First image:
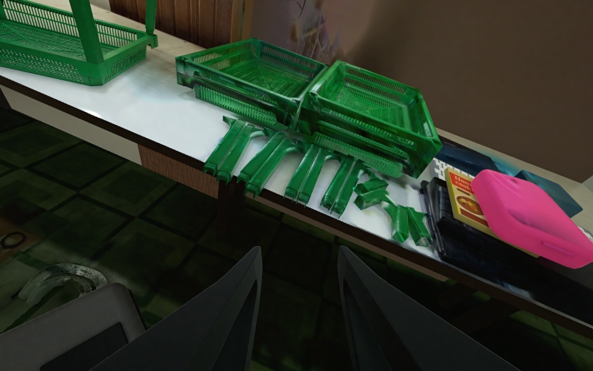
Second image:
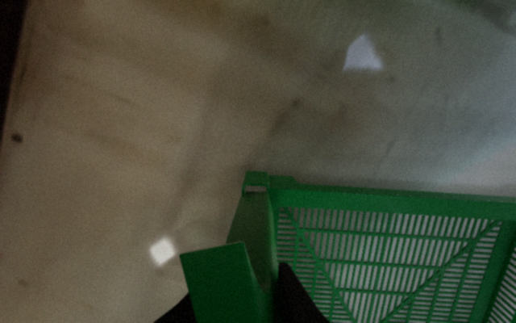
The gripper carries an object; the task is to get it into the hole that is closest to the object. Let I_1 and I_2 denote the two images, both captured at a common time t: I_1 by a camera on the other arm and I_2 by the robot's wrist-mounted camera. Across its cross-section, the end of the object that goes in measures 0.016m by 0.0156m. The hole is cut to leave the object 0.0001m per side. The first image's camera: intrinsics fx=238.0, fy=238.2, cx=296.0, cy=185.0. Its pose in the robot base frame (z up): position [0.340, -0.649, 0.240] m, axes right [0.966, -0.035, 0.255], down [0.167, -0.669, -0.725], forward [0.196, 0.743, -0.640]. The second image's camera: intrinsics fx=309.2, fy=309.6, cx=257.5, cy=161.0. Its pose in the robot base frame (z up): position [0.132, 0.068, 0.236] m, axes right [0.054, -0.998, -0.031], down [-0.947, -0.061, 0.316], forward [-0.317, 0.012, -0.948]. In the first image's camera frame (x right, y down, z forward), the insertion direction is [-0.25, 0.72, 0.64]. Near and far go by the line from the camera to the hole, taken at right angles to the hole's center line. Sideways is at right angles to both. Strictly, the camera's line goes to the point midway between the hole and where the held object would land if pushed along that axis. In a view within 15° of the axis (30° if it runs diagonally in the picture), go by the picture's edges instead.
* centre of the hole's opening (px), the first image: [152, 34]
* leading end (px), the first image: [149, 33]
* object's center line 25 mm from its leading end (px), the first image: [150, 22]
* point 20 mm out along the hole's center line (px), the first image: [150, 25]
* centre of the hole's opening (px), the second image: [255, 196]
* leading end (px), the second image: [257, 203]
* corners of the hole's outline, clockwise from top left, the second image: [244, 185], [267, 186], [265, 207], [243, 206]
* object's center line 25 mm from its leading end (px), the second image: [256, 214]
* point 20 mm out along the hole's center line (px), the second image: [253, 209]
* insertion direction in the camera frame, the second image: [0.03, -0.32, 0.95]
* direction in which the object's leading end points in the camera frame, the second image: [0.02, -0.13, 0.99]
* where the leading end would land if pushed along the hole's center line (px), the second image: [257, 202]
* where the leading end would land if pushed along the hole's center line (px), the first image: [149, 34]
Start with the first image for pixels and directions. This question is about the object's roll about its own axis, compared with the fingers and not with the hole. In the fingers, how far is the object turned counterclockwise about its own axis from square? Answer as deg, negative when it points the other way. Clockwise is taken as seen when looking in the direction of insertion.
15
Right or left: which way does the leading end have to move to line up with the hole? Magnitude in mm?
4.9 mm right
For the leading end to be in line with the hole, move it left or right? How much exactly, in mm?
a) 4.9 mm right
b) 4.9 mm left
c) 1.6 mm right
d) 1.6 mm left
a
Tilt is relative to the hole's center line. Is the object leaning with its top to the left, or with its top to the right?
Top to the right
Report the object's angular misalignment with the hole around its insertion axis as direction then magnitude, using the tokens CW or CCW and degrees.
CCW 16
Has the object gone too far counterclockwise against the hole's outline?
Yes
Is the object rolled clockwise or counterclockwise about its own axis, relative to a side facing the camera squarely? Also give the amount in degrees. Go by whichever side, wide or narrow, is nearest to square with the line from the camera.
Unclear from this view: somewhere between 48° clockwise and 14° counterclockwise. I'd look again from closer, or from another side.
